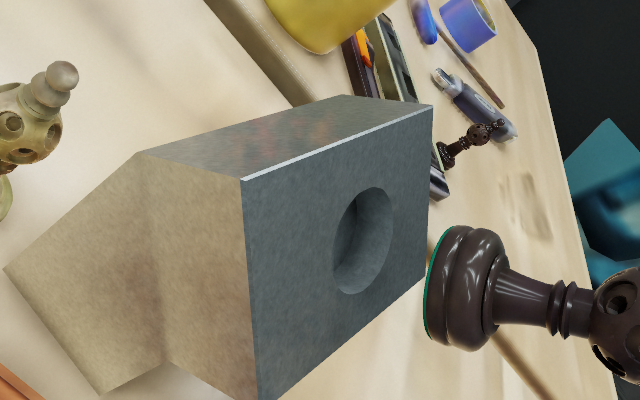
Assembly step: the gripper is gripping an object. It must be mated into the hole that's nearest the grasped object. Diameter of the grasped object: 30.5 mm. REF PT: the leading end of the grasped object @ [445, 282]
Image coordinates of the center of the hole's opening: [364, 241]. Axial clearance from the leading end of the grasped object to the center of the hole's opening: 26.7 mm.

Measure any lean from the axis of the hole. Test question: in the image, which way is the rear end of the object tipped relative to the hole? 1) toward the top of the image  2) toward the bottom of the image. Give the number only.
1

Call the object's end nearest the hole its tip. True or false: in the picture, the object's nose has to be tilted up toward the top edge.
True

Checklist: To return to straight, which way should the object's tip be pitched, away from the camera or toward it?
The tip should be pitched 3° away from the camera.

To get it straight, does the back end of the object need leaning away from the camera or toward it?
Toward the camera
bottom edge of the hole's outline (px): [348, 294]
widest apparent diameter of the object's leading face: 120 px
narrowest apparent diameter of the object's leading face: 38 px
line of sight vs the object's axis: 72 degrees
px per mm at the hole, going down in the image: 3.5
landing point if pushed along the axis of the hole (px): [358, 254]
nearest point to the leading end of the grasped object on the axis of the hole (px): [451, 266]
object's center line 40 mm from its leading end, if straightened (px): [617, 337]
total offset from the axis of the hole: 4.5 mm
